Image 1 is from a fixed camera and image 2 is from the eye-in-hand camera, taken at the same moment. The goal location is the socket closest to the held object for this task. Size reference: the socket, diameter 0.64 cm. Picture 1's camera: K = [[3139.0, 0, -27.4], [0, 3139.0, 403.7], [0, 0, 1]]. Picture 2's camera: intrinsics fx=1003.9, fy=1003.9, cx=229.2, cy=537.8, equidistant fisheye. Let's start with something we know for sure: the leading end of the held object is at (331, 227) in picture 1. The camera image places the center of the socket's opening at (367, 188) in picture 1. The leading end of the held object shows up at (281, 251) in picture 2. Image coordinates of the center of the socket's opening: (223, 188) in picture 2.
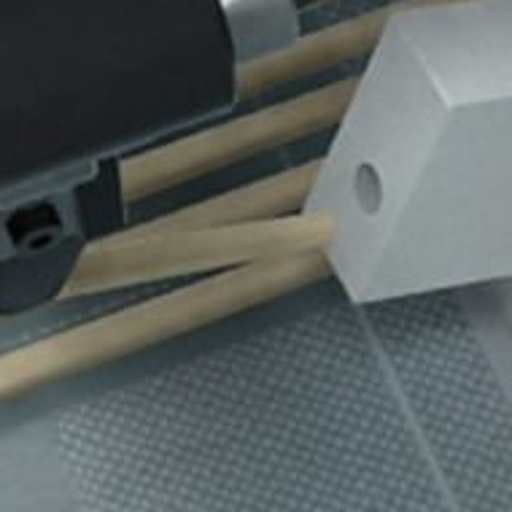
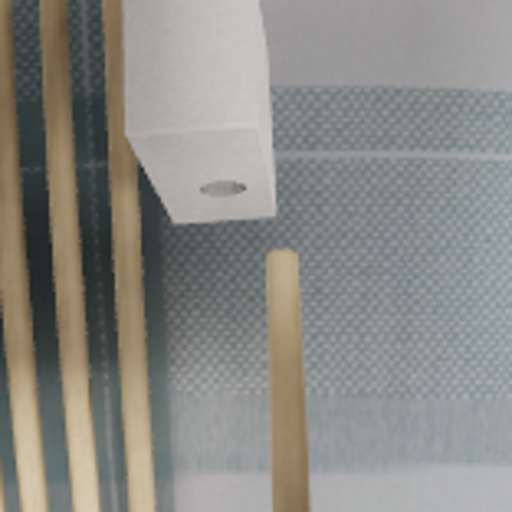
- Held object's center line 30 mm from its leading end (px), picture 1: (110, 267)
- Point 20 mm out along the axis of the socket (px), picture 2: (229, 328)
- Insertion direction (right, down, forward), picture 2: [-0.04, -1.00, -0.01]
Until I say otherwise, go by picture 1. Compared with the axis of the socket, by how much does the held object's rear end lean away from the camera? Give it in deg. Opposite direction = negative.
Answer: +2
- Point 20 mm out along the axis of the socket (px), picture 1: (228, 212)
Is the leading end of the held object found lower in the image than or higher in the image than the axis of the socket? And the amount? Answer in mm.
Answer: Lower, 3.9 mm
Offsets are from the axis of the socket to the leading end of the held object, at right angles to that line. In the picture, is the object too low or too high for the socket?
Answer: It's too low in the picture.
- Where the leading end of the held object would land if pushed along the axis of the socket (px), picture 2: (277, 175)
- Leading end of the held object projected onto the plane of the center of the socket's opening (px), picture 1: (405, 214)
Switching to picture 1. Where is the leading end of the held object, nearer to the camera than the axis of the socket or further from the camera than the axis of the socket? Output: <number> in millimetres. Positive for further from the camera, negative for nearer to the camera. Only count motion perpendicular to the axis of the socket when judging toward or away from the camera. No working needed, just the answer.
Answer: -7.7
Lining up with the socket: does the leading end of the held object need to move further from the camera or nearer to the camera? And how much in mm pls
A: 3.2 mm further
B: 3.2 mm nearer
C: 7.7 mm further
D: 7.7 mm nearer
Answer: C
